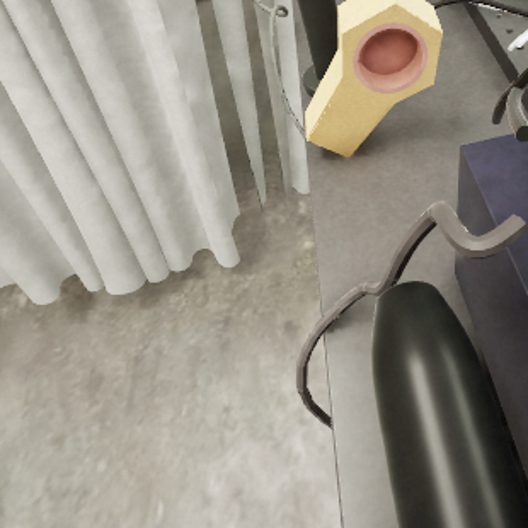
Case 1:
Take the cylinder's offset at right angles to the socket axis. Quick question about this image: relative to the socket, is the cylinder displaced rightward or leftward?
It's displaced leftward.

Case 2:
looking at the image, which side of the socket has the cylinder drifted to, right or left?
left

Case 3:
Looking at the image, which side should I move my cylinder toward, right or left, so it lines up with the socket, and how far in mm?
Right, 14.9 mm

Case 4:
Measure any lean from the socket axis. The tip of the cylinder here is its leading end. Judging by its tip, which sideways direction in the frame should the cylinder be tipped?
Right

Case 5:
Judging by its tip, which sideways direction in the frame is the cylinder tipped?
Left

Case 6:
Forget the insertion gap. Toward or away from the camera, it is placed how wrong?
Too far away from the camera
